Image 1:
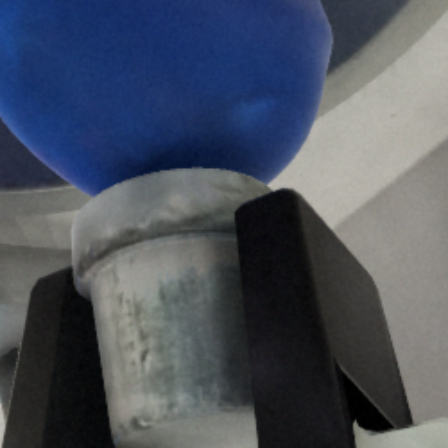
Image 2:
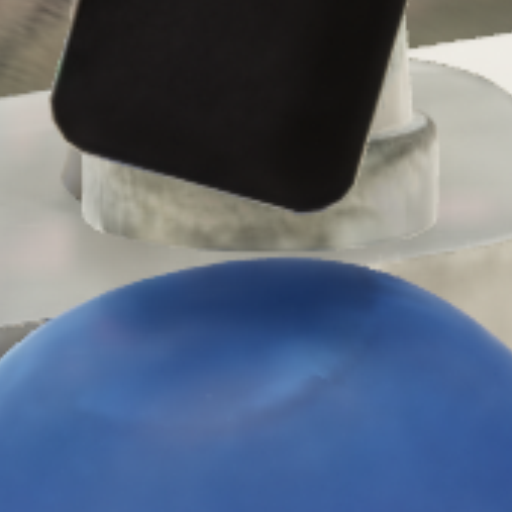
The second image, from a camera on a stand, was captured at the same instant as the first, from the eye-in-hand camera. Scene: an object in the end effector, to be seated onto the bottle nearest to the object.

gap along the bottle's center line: 3.0 mm
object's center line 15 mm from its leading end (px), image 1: [193, 346]
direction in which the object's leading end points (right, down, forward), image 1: [-0.09, -0.76, 0.64]
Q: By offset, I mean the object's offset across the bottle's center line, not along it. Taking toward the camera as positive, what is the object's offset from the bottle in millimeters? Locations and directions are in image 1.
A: -1.7 mm
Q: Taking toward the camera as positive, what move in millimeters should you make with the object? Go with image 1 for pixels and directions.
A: 1.7 mm
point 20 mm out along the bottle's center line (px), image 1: [252, 341]
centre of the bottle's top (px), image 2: [263, 279]
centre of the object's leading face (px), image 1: [176, 221]
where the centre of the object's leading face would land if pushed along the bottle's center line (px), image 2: [261, 259]
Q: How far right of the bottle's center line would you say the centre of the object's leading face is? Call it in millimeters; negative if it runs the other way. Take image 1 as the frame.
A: -3.8
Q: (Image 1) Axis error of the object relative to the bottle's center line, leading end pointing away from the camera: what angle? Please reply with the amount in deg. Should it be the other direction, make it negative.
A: -1
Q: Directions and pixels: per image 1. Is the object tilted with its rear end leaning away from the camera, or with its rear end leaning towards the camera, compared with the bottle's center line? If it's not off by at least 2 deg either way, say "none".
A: none
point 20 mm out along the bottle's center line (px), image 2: [249, 12]
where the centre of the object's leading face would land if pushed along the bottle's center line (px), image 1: [169, 200]
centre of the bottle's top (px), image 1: [196, 184]
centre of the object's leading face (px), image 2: [259, 220]
